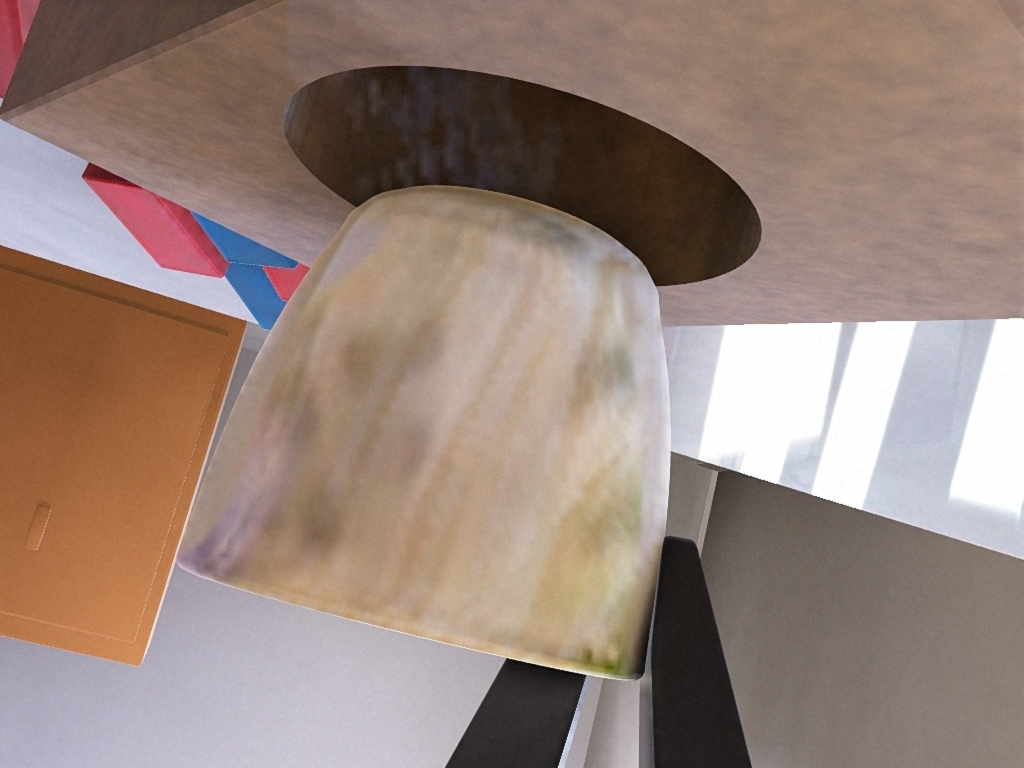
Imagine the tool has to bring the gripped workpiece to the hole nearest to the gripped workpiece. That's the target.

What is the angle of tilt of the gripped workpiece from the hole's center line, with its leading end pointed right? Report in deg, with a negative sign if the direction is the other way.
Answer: 0
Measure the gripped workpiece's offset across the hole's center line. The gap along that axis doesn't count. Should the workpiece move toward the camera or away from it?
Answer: toward
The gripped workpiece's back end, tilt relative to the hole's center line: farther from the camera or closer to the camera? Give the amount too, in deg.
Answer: farther, 1°
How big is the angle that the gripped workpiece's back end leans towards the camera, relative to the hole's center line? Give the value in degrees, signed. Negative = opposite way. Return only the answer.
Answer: -1
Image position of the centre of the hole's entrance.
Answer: (519, 196)
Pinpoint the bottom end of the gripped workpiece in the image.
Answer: (509, 238)
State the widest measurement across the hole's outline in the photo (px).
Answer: 493 px
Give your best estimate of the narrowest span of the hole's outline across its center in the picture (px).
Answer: 186 px
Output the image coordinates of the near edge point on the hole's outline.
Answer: (547, 86)
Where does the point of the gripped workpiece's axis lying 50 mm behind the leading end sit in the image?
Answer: (410, 620)
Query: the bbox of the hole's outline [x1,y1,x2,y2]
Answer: [284, 65, 761, 286]
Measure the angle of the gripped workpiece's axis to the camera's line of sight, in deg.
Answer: 72°
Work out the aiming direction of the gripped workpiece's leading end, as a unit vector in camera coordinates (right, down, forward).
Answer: [0.24, -0.95, 0.19]
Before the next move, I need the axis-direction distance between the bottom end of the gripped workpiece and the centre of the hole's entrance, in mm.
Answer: 2 mm
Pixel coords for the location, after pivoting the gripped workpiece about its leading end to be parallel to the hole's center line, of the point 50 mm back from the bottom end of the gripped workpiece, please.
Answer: (409, 619)
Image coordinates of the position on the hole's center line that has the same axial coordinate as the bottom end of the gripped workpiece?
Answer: (515, 210)
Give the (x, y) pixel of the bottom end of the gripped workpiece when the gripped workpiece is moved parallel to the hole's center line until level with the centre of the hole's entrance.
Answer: (512, 225)
